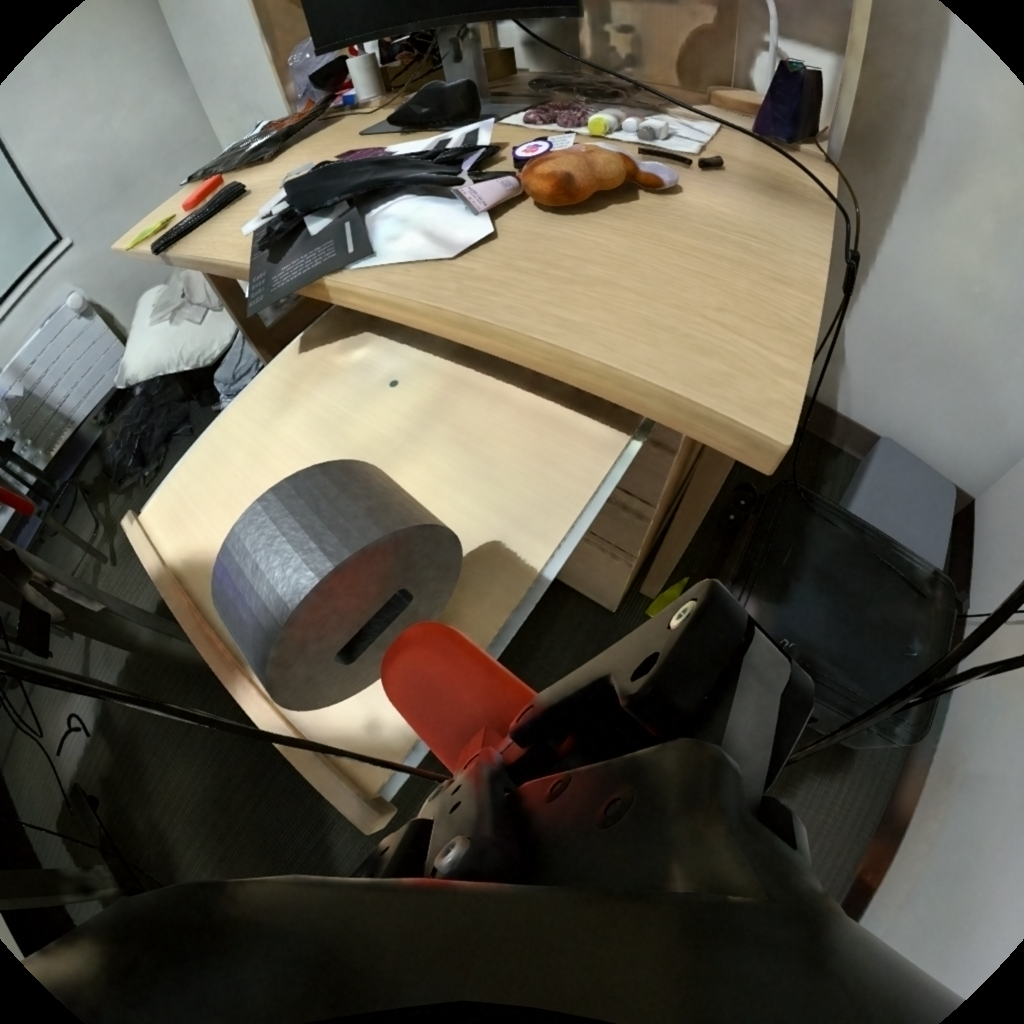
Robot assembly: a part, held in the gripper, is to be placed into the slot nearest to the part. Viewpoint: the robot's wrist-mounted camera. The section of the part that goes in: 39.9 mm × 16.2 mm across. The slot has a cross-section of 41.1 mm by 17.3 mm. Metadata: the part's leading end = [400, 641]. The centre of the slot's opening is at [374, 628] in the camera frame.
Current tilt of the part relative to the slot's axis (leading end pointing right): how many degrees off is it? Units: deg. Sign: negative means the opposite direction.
0
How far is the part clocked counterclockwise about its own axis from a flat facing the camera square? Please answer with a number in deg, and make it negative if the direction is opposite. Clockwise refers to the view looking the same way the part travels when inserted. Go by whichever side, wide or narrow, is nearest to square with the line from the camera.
14
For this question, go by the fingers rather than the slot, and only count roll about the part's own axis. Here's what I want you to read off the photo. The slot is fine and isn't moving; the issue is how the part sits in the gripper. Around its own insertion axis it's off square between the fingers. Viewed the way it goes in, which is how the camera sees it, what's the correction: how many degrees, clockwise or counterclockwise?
2 degrees clockwise
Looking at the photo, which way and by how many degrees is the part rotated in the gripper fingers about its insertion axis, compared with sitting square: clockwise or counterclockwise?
counterclockwise, 2°
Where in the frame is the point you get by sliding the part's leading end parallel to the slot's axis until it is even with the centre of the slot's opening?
[380, 619]
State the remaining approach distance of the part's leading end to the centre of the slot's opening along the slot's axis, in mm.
13 mm
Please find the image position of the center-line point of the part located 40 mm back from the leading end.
[473, 713]
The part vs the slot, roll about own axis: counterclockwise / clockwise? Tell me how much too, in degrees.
counterclockwise, 8 deg
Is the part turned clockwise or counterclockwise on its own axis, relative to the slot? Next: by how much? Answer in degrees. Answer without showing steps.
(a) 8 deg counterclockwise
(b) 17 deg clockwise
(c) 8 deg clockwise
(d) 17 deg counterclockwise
a
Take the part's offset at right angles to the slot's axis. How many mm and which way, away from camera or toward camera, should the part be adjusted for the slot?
2 mm away from the camera.
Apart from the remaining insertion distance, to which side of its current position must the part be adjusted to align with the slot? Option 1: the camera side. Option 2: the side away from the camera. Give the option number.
2
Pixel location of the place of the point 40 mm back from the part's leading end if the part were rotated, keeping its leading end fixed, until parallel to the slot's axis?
[474, 713]
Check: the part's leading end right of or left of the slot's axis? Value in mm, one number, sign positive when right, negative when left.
4
